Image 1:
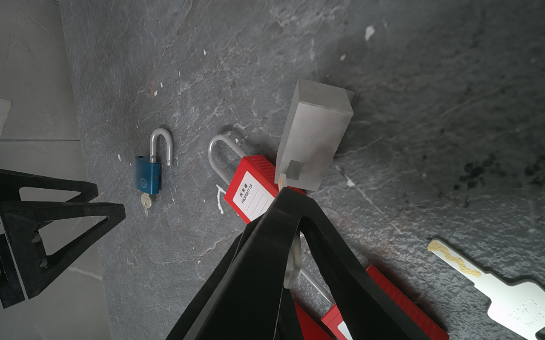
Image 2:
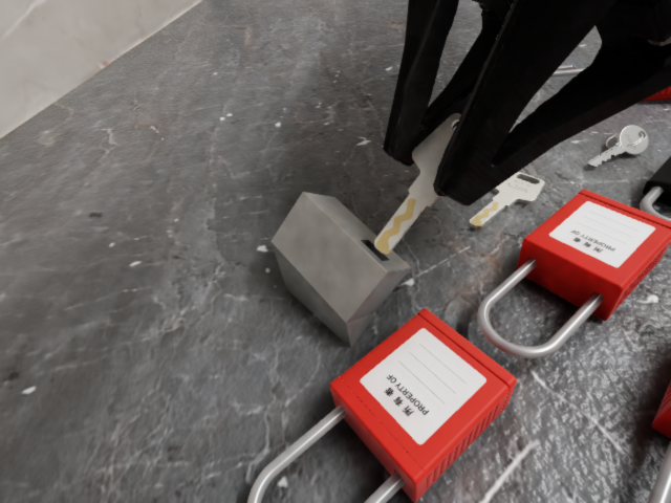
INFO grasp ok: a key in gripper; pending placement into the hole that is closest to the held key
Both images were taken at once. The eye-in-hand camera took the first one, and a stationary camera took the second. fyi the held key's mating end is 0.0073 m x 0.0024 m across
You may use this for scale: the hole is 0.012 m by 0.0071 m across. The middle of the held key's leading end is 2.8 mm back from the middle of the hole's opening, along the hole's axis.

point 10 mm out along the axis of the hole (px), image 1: [294, 184]
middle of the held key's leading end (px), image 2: [379, 250]
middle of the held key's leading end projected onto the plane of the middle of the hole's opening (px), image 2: [375, 256]
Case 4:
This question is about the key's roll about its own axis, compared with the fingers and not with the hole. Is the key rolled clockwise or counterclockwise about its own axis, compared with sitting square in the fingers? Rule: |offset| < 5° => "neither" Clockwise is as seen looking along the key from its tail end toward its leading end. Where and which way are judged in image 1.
counterclockwise
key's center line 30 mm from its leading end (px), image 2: [432, 181]
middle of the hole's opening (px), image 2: [374, 249]
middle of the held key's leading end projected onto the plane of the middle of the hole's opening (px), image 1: [281, 173]
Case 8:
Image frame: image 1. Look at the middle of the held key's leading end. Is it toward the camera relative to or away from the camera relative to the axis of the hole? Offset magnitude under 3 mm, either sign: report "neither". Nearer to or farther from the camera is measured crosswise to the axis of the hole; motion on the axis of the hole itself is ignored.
neither
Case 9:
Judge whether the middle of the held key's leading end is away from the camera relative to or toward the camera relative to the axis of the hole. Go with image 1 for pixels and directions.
away
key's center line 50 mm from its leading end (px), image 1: [292, 272]
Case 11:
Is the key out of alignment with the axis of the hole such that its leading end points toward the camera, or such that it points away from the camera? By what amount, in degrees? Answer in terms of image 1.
away, 1°
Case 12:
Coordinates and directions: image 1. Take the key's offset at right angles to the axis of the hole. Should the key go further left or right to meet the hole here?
right
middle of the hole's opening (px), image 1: [294, 170]
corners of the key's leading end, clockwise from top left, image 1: [280, 171], [285, 172], [282, 182], [277, 182]
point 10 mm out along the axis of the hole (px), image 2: [390, 229]
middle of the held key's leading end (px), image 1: [281, 177]
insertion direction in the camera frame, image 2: [-0.55, 0.76, 0.36]
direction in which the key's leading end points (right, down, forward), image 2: [-0.57, 0.78, 0.25]
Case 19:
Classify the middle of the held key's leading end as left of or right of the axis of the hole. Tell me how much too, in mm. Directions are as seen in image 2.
right, 1.6 mm
